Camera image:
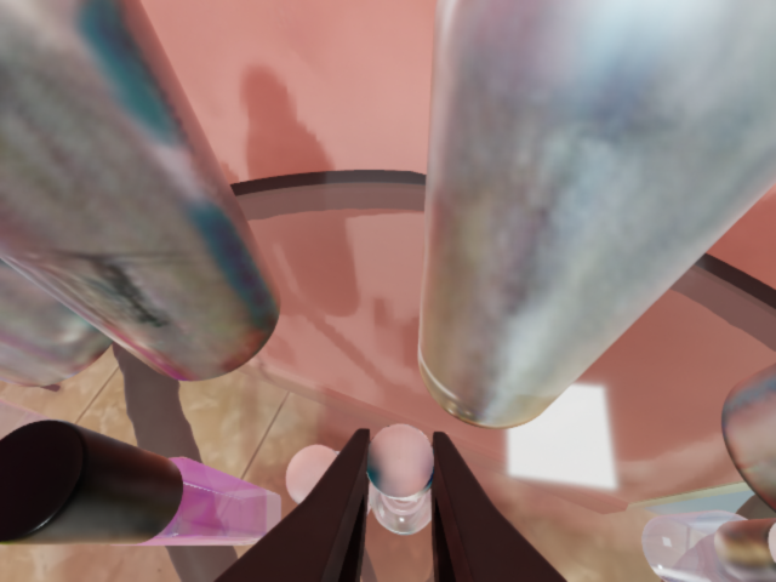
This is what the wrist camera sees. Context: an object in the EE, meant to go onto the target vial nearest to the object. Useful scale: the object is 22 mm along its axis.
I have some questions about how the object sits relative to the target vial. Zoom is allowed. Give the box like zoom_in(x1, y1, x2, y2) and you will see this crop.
zoom_in(340, 410, 470, 540)
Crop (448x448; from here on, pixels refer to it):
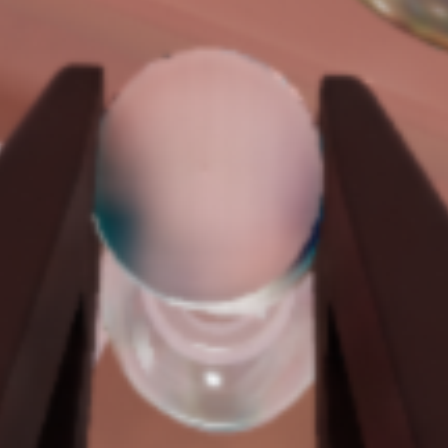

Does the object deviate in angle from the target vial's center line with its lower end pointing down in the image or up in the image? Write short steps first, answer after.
Lower end at (228, 202)
20 mm back along its center line: (207, 175)
If it were straight, that would be at (227, 159)
The difference has a component of 15.8 px down in the image
At about 15.25 px/mm, that's 15.8 / 15.25 = 1.0 mm
Its top leans asin(1.0 / 20) = 3° that way, so its lower end points up in the image
Final answer: up

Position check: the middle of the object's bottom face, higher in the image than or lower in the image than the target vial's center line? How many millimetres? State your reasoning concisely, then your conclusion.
Lower end at (228, 202), target vial at (217, 270)
Gap along the axis ≈ 10.6 mm
Pushed straight on, it lands at (229, 220)
Its miss has a component of 49.9 px up in the image
Scale that way ≈ 12.49 px/mm
Offset = 49.9 / 12.49 = 4.0 mm
Final answer: higher, 4.0 mm

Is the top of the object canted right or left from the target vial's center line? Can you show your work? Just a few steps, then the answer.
Lower end at (228, 202)
20 mm back along its center line: (207, 175)
If it were straight, that would be at (227, 159)
The difference has a component of 20.4 px left
At about 14.21 px/mm, that's 20.4 / 14.21 = 1.4 mm
Its top leans asin(1.4 / 20) = 4° that way, so its lower end points right
Final answer: left

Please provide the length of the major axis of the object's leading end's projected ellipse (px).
219 px

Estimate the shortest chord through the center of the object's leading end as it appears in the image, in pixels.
199 px

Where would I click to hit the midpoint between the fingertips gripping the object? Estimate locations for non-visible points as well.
(210, 135)

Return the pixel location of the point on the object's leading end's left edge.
(129, 203)

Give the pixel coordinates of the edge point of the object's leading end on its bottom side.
(231, 315)

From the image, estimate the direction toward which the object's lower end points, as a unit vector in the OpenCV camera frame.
[0.11, 0.46, 0.88]
